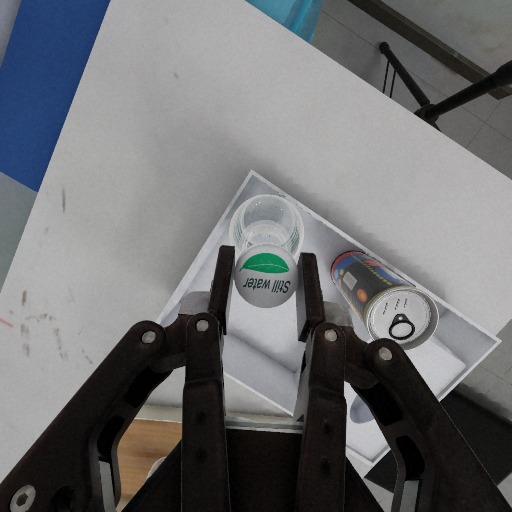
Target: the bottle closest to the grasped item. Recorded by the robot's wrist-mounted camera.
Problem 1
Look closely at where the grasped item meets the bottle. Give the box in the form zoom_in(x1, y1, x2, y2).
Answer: zoom_in(200, 200, 320, 320)
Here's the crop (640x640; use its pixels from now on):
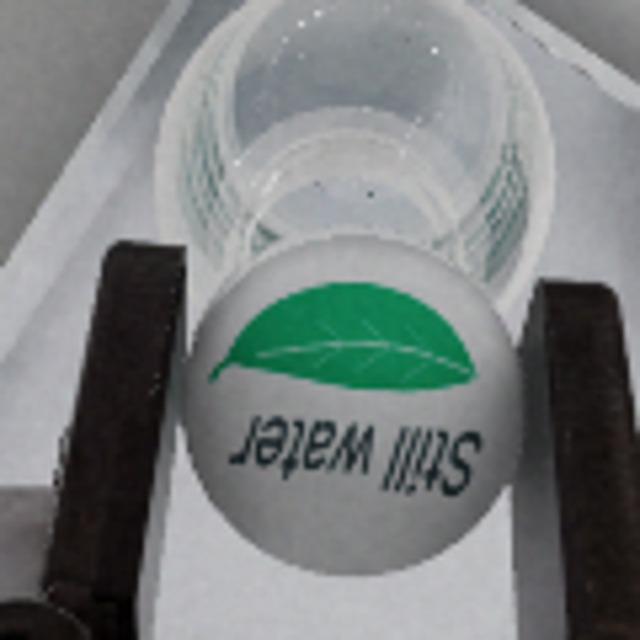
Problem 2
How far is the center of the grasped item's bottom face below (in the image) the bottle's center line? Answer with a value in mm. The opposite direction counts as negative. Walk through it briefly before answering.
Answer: Leading end at (348, 386), bottle at (343, 281)
Gap along the axis ≈ 5.5 mm
Pushed straight on, it lands at (349, 371)
Its miss has a component of 90.1 px toward the bottom of the picture
Scale that way ≈ 9.34 px/mm
Offset = 90.1 / 9.34 = 9.6 mm
Answer: 9.6
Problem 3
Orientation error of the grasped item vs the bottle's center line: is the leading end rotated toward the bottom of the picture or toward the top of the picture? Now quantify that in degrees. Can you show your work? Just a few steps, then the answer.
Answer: Leading end at (348, 386)
10 mm back along its center line: (352, 400)
If it were straight, that would be at (346, 417)
The difference has a component of 16.7 px toward the top of the picture
At about 10.17 px/mm, that's 16.7 / 10.17 = 1.6 mm
Its tail end leans asin(1.6 / 10) = 9° that way, so its leading end points toward the bottom of the picture
Answer: down, 9 deg
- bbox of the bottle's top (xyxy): [220, 159, 466, 399]
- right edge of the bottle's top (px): (468, 282)
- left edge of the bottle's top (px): (219, 279)
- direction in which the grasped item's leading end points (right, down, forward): [0.00, -0.07, 1.00]
